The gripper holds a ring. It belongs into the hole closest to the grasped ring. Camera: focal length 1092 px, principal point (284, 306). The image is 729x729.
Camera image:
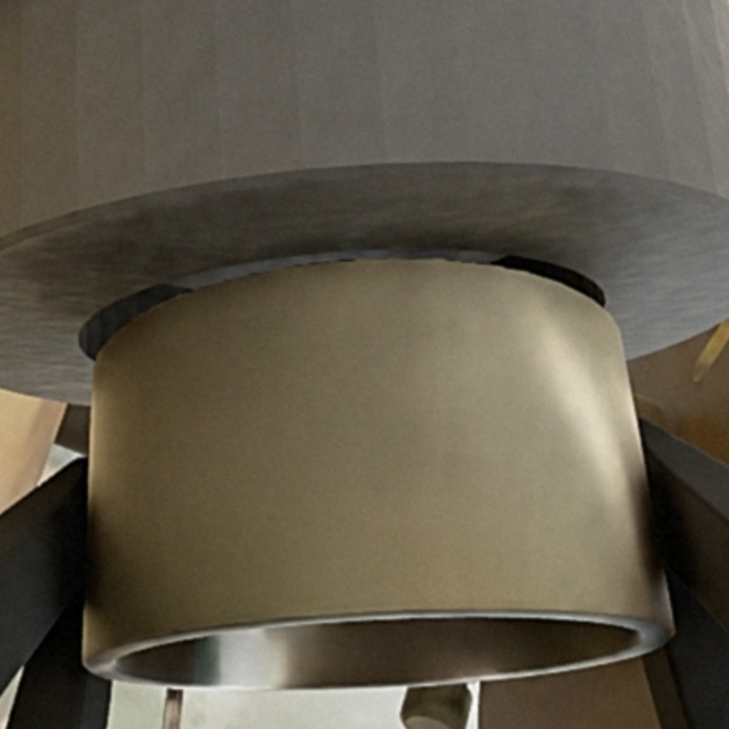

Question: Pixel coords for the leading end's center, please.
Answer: (354, 374)

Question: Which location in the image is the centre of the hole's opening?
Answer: (339, 335)

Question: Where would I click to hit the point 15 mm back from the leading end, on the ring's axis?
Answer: (364, 512)

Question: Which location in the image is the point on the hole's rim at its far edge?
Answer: (345, 387)

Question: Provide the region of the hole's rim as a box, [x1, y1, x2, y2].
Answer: [78, 249, 604, 390]

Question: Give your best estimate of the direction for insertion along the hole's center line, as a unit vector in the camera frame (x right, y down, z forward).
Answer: [-0.06, -0.96, 0.28]

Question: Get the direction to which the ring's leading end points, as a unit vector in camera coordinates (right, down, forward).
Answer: [-0.04, -0.91, 0.42]

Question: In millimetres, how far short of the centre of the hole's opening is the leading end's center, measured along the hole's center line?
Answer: 5 mm

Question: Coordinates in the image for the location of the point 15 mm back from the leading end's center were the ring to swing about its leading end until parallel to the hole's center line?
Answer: (366, 515)

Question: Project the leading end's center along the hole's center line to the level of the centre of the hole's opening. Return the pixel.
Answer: (350, 326)

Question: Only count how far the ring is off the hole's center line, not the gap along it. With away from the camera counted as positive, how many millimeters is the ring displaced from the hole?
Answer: -4 mm

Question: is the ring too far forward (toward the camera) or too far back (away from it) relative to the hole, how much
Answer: too far forward, 4 mm

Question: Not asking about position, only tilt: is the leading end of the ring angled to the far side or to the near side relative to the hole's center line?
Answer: far side

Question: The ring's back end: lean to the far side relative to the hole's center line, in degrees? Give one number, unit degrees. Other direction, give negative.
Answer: -9
